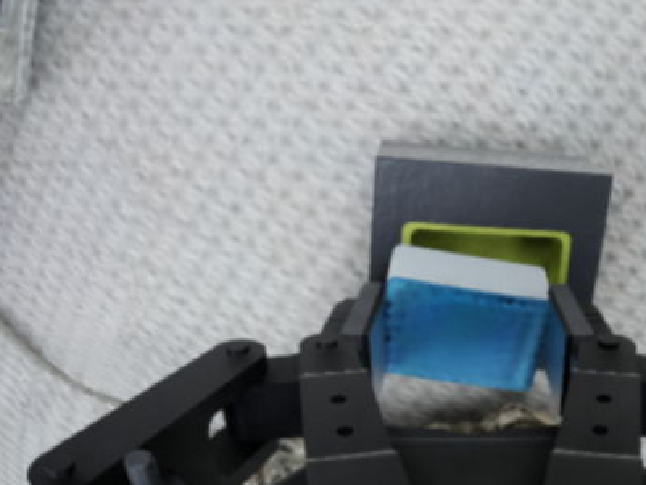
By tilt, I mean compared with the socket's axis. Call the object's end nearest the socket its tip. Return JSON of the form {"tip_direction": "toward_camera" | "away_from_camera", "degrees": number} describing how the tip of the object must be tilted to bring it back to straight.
{"tip_direction": "away_from_camera", "degrees": 8}
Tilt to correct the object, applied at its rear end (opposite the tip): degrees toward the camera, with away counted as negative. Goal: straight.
8°
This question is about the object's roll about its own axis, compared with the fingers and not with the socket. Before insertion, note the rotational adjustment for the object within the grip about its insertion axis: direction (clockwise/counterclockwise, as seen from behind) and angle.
Counterclockwise, 10°
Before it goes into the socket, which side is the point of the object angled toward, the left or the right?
It's angled toward the right.
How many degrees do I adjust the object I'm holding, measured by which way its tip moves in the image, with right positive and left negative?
-8°
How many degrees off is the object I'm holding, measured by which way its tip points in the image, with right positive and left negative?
8°
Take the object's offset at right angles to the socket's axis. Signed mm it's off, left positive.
7.4 mm
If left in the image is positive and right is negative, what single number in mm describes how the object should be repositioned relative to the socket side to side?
-7.4 mm
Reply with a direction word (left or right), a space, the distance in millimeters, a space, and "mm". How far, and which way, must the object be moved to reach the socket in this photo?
right 7.4 mm
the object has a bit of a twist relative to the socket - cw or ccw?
cw
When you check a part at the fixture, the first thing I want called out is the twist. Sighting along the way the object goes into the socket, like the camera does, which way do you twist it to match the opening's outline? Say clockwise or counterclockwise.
counterclockwise
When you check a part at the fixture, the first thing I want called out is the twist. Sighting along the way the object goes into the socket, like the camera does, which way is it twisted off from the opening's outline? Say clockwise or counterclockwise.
clockwise
